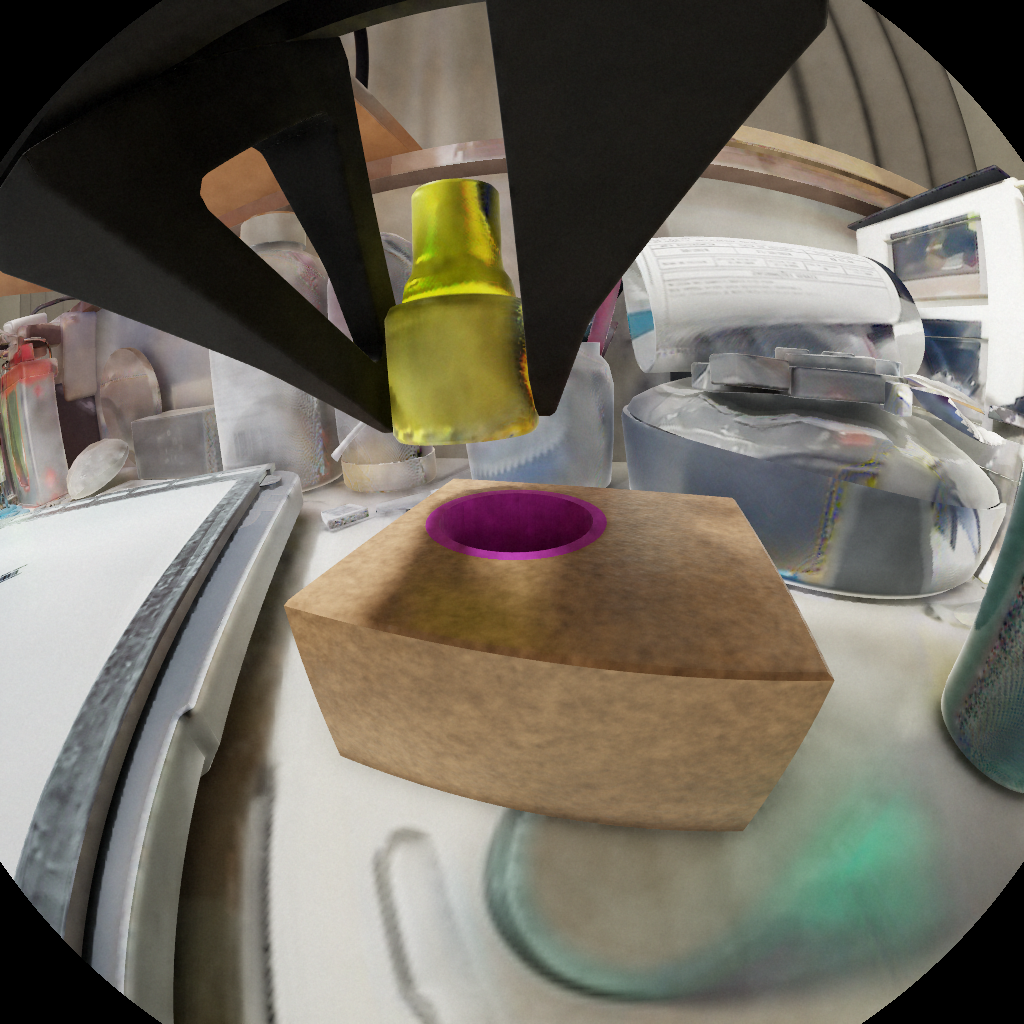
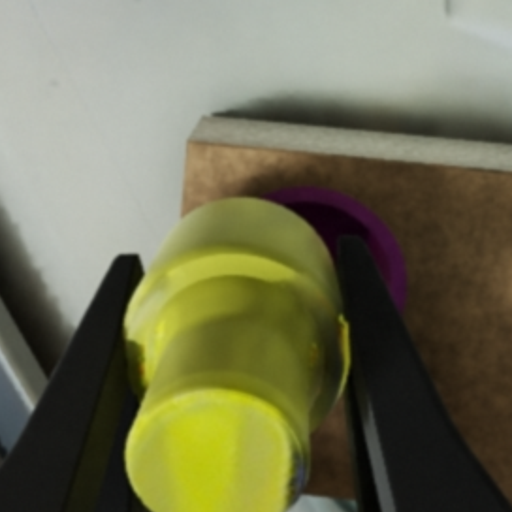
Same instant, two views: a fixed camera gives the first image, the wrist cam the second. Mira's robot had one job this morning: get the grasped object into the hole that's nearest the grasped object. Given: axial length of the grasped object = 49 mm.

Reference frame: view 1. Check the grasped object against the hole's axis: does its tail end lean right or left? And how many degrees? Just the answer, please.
1° left

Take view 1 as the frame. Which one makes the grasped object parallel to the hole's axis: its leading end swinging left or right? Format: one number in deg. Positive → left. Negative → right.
1

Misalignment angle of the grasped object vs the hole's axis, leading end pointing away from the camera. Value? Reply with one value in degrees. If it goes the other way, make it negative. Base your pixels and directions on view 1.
-1

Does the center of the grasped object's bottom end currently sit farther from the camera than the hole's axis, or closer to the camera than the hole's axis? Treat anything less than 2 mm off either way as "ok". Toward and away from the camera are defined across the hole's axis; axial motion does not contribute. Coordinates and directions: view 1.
Farther

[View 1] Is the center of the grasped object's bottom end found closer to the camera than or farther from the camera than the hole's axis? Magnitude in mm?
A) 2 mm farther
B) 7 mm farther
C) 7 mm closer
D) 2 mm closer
B

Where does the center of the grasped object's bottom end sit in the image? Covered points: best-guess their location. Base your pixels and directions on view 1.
(466, 432)

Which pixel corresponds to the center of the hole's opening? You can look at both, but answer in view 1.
(515, 517)

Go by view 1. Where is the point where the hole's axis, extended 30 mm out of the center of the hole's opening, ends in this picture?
(511, 354)

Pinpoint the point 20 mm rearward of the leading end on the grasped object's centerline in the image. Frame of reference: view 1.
(459, 329)

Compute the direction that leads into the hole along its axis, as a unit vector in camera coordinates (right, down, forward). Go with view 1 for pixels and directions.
[0.02, 0.94, 0.35]

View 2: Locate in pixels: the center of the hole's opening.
(306, 286)

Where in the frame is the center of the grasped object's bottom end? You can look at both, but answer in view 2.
(244, 288)

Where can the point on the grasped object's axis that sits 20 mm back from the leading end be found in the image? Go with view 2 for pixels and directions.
(236, 342)

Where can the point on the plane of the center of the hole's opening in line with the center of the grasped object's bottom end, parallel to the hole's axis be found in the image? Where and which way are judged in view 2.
(246, 258)

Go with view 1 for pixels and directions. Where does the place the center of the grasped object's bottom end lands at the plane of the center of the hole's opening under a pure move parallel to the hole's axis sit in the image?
(469, 506)
